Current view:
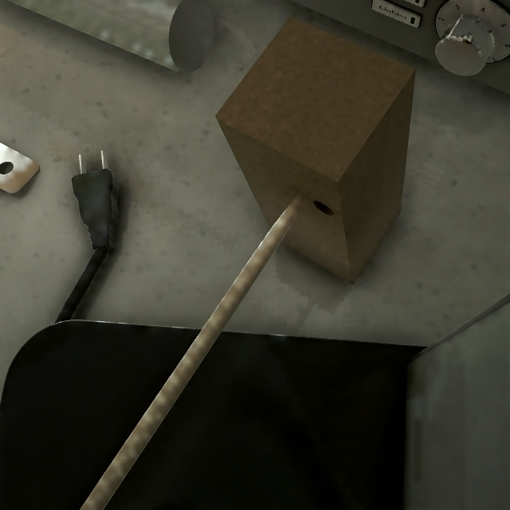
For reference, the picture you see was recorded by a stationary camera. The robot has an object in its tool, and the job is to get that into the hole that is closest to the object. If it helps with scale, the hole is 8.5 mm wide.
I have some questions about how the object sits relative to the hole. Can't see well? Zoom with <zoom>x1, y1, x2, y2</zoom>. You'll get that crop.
<zoom>260, 160, 360, 260</zoom>
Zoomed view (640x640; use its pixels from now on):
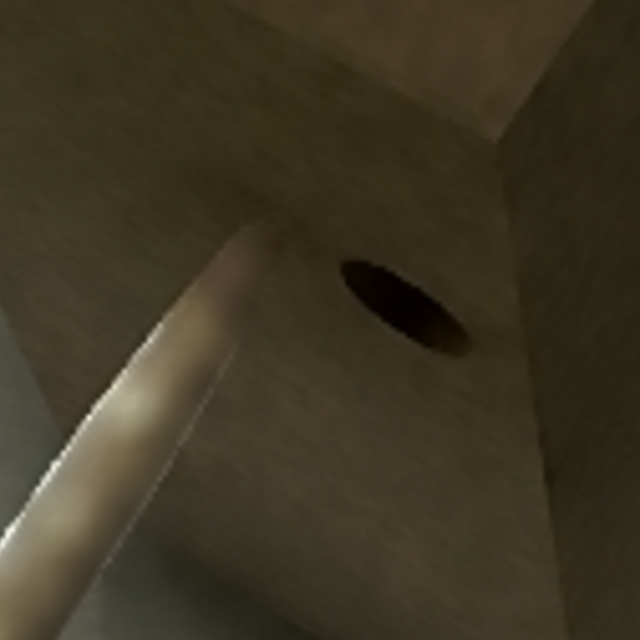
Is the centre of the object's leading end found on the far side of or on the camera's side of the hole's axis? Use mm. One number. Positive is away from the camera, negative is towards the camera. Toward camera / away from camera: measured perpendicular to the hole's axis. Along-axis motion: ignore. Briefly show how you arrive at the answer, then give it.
Leading end at [270, 229], hole at [406, 308]
Gap along the axis ≈ 1.3 mm
Pushed straight in, it lands at [283, 210]
Its miss has a component of 10.4 px towards the camera
Scale that way ≈ 5.56 px/mm
Offset = 10.4 / 5.56 = 1.9 mm
Final answer: -1.9
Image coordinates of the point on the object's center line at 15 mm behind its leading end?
[118, 456]
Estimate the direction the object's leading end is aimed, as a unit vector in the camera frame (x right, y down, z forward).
[0.55, -0.82, 0.18]
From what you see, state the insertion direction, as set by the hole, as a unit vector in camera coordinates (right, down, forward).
[0.57, -0.81, 0.16]
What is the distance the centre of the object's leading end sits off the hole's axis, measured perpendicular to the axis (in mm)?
8.7 mm
